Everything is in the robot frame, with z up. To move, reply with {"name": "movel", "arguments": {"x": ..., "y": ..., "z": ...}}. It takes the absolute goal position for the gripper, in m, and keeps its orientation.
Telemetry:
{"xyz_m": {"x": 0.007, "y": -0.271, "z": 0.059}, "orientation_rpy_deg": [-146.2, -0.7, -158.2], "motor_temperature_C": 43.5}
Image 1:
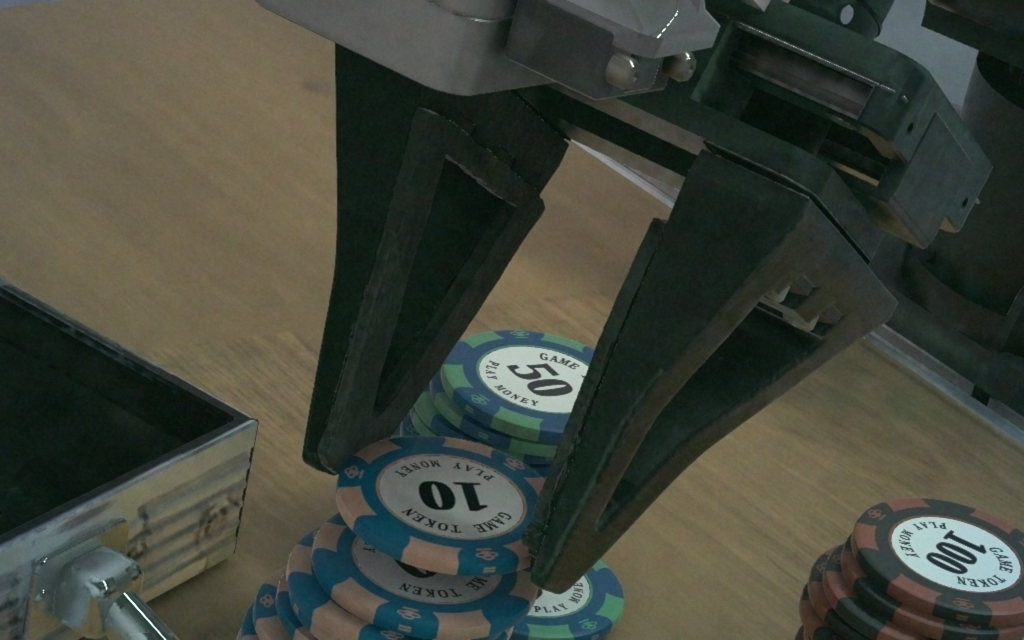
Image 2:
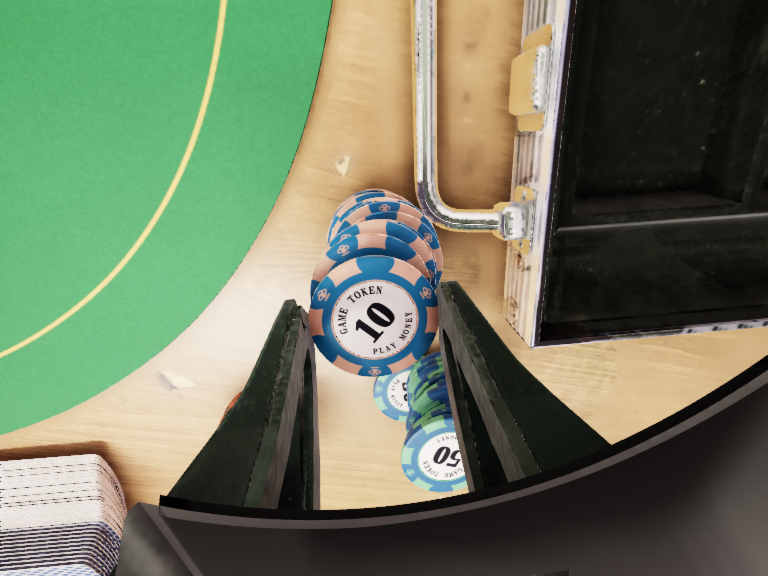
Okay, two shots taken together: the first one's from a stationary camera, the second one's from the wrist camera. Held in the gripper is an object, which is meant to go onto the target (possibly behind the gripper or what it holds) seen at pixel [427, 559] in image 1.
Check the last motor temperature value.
43.5 C
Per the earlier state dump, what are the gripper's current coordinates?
{"x": 0.007, "y": -0.271, "z": 0.059}
